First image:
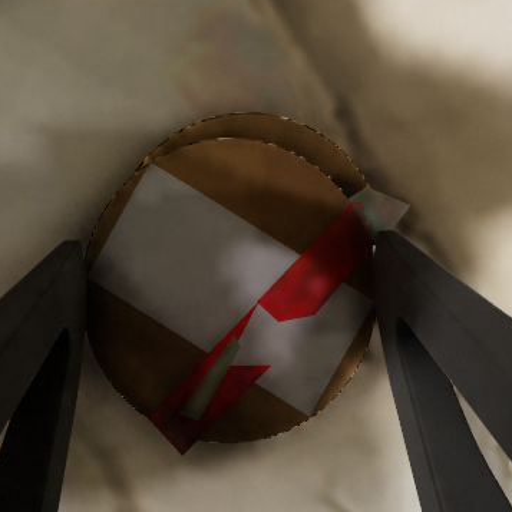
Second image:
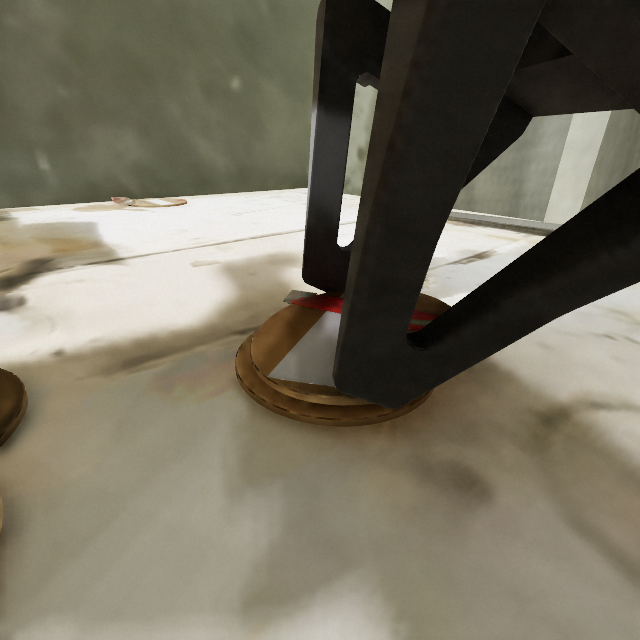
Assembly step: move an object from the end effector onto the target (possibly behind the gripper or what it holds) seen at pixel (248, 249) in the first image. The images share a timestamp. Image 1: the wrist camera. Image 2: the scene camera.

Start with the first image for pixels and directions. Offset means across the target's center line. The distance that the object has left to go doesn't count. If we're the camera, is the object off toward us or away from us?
away from us

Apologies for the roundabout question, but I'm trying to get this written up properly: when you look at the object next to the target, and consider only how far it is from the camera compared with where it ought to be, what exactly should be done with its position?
Move it closer to the camera

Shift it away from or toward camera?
Toward

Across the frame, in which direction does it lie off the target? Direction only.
left

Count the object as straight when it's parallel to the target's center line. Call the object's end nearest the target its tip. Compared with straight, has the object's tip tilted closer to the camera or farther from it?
Farther from the camera.
